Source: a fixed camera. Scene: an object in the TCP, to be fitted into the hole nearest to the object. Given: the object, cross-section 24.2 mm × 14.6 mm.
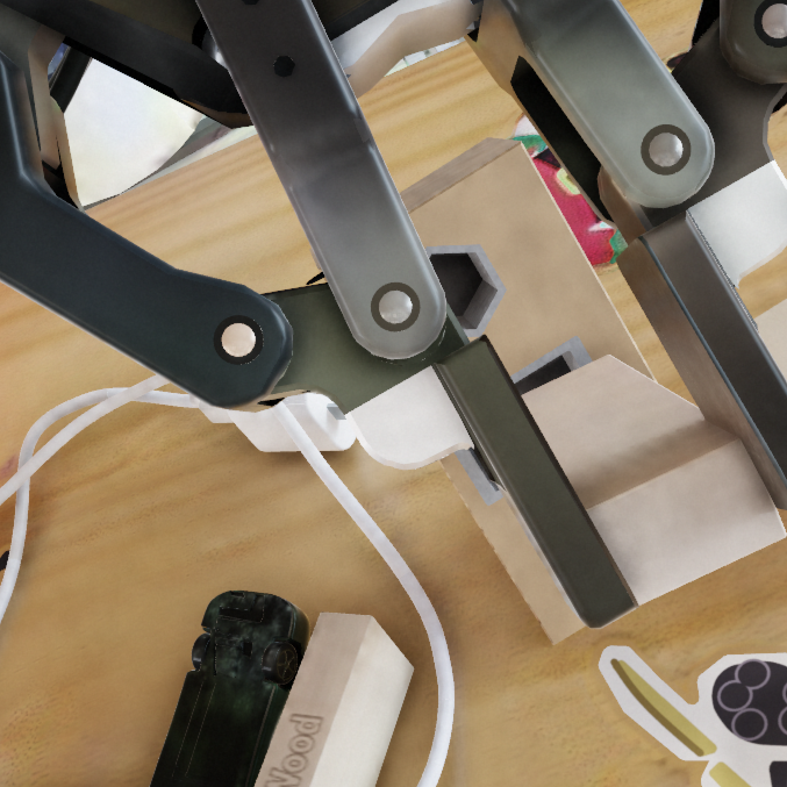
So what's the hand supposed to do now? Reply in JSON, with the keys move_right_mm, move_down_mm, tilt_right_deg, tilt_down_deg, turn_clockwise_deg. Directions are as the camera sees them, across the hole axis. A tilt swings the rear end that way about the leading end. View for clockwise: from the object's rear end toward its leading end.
{"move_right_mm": -2.7, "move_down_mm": 3.6, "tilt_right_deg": 1, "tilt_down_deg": 2, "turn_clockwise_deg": -7}

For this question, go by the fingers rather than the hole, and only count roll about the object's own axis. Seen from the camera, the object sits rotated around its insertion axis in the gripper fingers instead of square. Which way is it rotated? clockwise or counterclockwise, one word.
clockwise

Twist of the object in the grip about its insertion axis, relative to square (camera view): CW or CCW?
CW
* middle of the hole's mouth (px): (531, 421)
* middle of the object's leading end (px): (563, 419)
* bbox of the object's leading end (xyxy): [484, 353, 640, 484]
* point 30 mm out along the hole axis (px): (566, 459)
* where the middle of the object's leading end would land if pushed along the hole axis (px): (546, 402)
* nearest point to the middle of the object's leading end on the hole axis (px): (548, 439)
